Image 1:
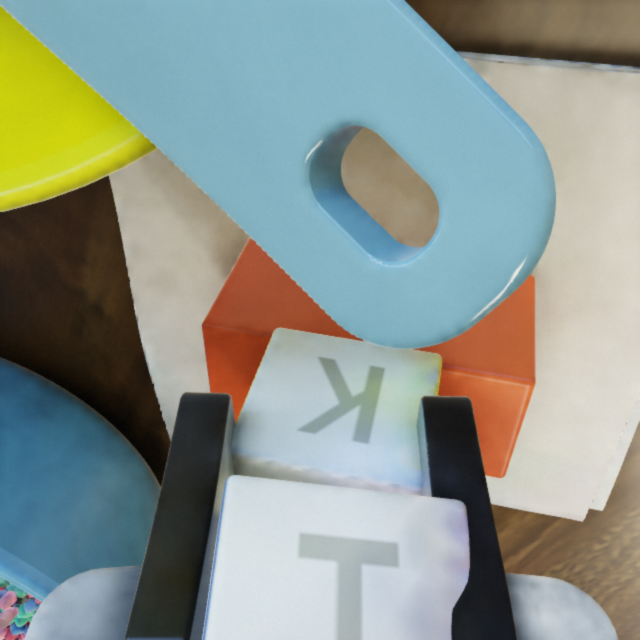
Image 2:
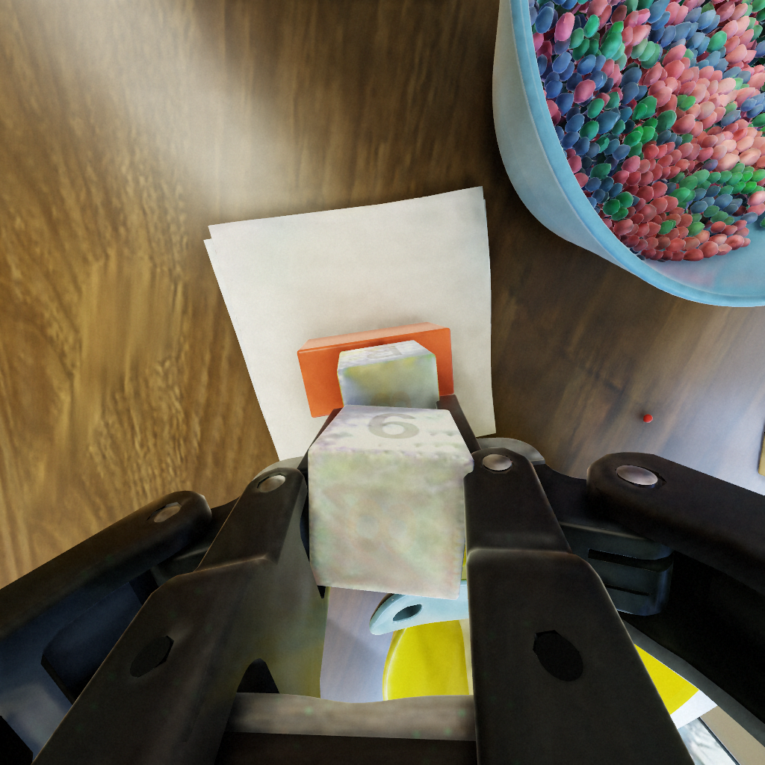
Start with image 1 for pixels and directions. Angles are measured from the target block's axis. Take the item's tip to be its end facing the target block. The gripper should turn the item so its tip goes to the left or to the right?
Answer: So the tip goes to the right.
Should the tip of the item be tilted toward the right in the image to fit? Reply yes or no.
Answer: yes
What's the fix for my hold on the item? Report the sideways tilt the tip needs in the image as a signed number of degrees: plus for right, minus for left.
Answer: 12°
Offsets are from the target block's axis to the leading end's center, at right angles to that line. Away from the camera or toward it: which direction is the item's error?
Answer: Toward the camera.
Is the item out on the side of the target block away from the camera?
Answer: No
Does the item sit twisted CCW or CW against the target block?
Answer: It sits twisted 11° CW.
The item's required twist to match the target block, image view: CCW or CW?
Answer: CCW
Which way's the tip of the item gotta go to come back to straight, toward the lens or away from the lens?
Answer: Away
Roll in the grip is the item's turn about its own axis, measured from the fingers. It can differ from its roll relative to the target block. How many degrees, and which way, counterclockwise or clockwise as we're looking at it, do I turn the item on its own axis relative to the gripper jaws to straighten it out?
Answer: 11 degrees counterclockwise
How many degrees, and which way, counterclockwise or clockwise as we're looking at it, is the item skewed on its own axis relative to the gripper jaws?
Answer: 11 degrees clockwise
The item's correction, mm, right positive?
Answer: -1.2 mm
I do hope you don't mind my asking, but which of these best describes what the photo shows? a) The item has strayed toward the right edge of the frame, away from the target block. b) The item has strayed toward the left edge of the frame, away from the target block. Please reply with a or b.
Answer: a
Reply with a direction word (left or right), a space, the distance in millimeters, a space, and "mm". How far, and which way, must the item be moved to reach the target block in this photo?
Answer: left 1.2 mm
